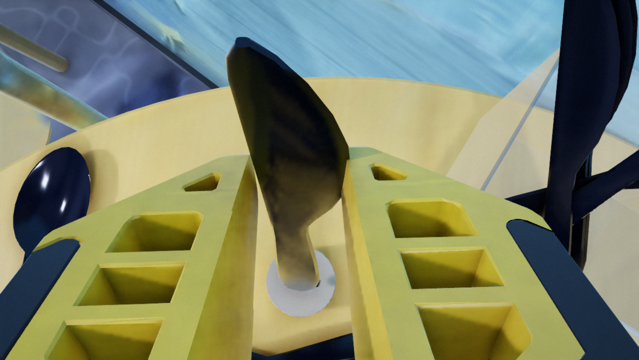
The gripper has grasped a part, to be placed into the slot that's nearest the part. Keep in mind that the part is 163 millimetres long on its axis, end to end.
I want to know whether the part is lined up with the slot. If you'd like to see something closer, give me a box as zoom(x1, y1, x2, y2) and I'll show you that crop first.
zoom(240, 230, 340, 330)
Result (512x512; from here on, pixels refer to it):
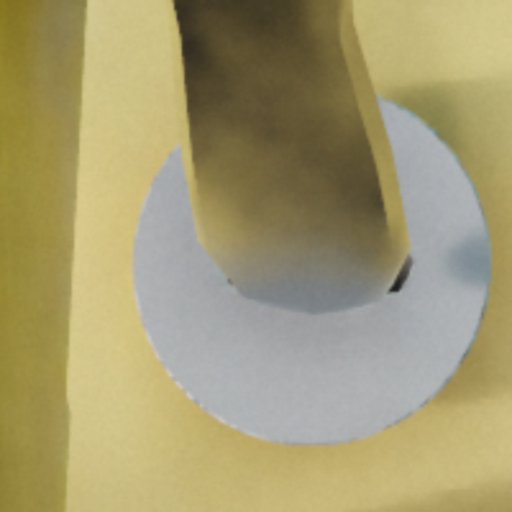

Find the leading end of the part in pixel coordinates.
x=311, y=295

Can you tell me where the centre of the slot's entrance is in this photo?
x=311, y=262

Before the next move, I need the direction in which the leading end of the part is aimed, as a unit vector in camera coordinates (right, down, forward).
[-0.02, 0.34, 0.94]

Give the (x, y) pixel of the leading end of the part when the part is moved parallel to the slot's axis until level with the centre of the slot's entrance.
x=316, y=290

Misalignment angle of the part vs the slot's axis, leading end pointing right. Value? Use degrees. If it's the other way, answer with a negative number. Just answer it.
-1.0

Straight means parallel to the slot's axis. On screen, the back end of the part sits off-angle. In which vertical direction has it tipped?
Up

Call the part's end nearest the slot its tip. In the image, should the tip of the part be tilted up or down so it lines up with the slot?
up

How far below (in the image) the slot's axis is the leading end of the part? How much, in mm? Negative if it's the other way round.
2.1

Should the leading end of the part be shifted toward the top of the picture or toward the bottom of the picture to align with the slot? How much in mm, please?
2.1 mm up

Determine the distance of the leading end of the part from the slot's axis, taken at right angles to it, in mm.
2.2
